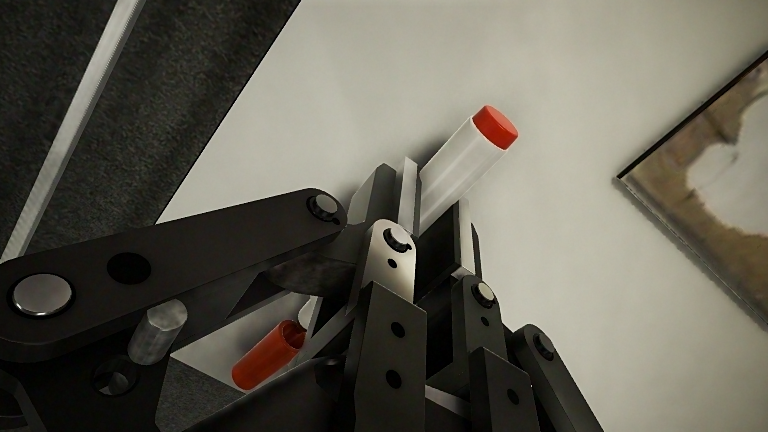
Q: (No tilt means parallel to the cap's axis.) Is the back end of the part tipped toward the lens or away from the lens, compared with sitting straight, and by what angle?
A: Toward the lens, 12°
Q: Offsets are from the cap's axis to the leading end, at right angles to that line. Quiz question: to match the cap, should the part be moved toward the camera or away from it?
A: Toward it
